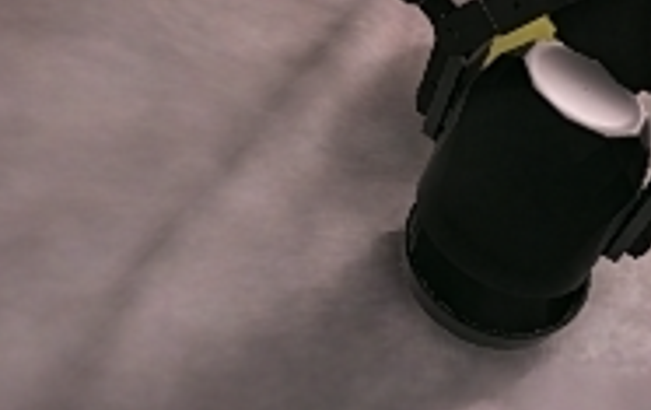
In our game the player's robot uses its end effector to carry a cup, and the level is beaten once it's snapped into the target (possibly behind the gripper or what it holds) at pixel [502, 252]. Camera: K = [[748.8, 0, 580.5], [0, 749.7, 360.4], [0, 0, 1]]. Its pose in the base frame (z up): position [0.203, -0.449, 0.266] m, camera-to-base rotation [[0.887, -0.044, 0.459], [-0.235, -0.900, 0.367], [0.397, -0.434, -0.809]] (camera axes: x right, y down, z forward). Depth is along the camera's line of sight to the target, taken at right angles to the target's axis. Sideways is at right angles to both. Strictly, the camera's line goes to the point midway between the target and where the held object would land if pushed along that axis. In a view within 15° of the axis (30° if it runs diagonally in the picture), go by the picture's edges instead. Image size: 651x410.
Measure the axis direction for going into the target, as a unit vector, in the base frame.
[0.00, 0.00, -1.00]

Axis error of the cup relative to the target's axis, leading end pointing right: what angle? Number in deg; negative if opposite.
-1

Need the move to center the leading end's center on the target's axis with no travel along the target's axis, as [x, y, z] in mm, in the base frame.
[4.9, 0.6, 0.0]

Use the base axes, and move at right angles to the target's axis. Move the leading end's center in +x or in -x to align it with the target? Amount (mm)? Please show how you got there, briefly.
Move right ≈ 3.7 mm, along [0.82, -0.57, 0.00]
Move away from the camera ≈ 3.3 mm, along [0.57, 0.82, 0.00]
x: 3.7 × 0.82 + 3.3 × 0.57 = 4.9 mm
So: +x, 4.9 mm

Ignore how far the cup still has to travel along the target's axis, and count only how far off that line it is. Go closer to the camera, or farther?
Farther.

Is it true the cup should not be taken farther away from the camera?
No

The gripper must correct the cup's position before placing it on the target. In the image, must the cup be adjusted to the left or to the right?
To the right

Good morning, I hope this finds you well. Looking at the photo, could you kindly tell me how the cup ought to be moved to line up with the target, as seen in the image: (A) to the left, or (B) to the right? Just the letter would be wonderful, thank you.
B

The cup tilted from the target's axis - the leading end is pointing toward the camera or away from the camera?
toward

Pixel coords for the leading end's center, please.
(508, 222)

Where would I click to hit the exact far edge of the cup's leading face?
(535, 173)

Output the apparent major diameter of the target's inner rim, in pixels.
187 px

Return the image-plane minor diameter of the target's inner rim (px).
144 px

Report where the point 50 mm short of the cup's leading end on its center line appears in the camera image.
(564, 127)

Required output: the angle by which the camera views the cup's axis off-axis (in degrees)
50°

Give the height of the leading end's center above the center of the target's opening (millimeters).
21.9 mm

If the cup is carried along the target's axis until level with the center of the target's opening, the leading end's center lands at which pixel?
(491, 253)
